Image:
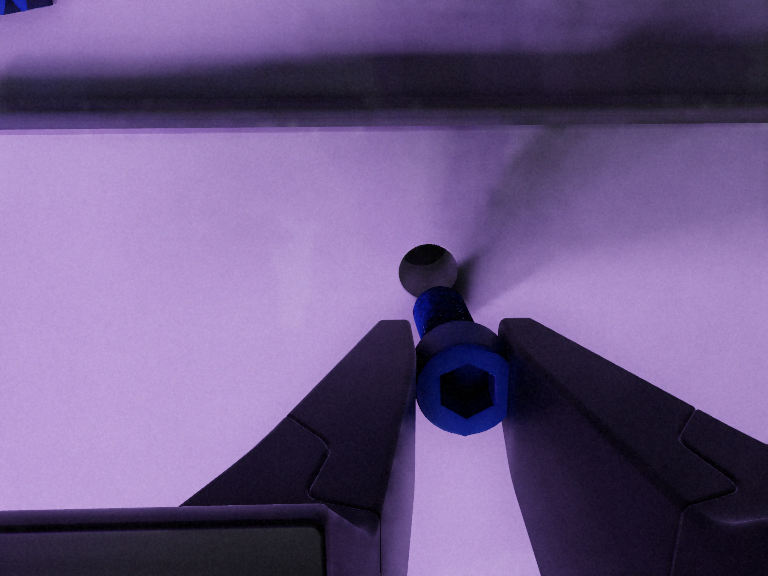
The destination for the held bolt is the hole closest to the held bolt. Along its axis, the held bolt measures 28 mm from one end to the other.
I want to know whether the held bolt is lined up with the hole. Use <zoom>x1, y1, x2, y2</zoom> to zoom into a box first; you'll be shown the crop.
<zoom>340, 210, 570, 440</zoom>
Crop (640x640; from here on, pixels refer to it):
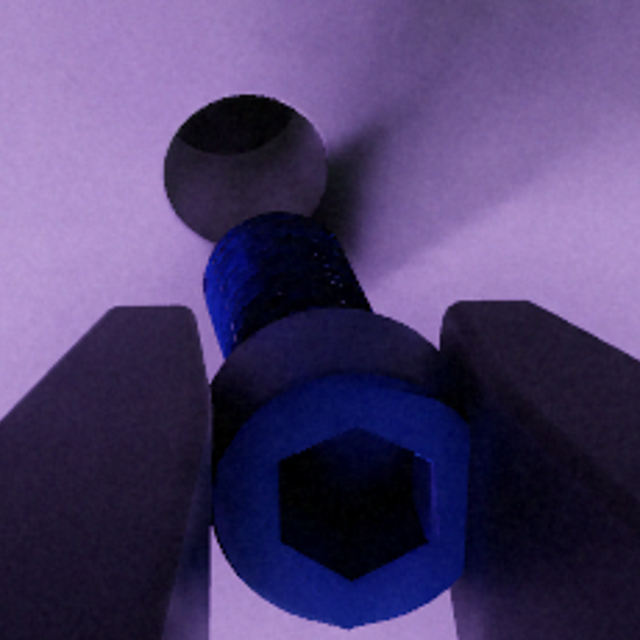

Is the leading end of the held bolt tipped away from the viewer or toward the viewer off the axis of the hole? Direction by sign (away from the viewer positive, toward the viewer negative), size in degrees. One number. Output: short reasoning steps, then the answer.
If it were straight, the held bolt would be seen about 25° from end-on
It's seen about 22° from end-on
Its tail end leans 25 - 22 = 3° toward the viewer, so its leading end points away from the viewer
So: +3

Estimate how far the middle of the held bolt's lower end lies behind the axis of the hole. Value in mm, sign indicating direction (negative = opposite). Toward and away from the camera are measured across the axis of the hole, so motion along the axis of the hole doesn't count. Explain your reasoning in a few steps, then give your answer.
Leading end at [275, 277], hole at [245, 172]
Gap along the axis ≈ 1.2 mm
Pushed straight in, it lands at [274, 268]
Its miss has a component of 99.8 px away from the viewer
Scale that way ≈ 16.24 px/mm
Offset = 99.8 / 16.24 = 6.1 mm
So: +6.1

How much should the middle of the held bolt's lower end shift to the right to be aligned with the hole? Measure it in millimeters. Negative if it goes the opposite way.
-0.4
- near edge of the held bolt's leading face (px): [261, 208]
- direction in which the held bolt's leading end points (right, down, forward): [-0.02, -0.33, 0.94]
